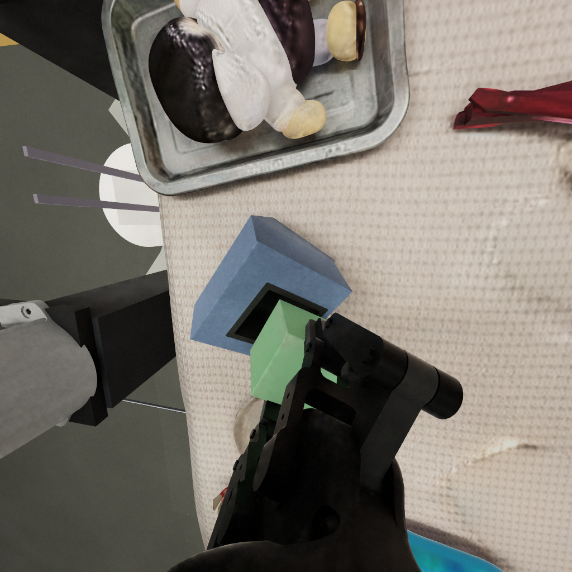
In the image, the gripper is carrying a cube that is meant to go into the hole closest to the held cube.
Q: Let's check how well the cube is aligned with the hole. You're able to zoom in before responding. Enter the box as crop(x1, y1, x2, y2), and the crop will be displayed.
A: crop(170, 210, 390, 430)
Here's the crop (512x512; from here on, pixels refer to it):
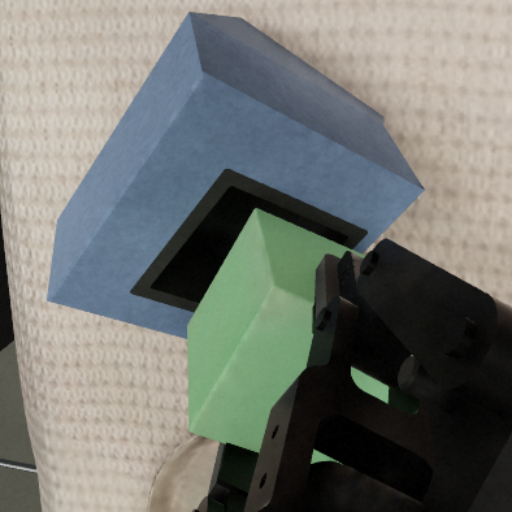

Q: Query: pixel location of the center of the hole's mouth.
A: (250, 262)

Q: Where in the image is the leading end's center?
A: (284, 293)

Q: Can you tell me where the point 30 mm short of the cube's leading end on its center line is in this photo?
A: (298, 348)

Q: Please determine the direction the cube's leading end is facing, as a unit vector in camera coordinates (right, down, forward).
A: [-0.12, -0.36, 0.93]

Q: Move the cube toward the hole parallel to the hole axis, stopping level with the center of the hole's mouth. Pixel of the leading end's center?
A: (277, 268)

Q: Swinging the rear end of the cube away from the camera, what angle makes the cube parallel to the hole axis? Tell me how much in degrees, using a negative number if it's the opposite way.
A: 17

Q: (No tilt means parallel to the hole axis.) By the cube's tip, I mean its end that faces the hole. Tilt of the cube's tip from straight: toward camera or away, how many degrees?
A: Away, 17°

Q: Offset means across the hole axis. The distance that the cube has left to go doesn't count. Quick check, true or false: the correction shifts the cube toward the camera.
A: True

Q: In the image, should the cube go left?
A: Yes

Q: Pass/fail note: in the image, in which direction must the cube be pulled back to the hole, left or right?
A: Left

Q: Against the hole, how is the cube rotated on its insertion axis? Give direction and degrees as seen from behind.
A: Anticlockwise 5°

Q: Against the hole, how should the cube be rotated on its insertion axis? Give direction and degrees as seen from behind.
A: Clockwise 5°
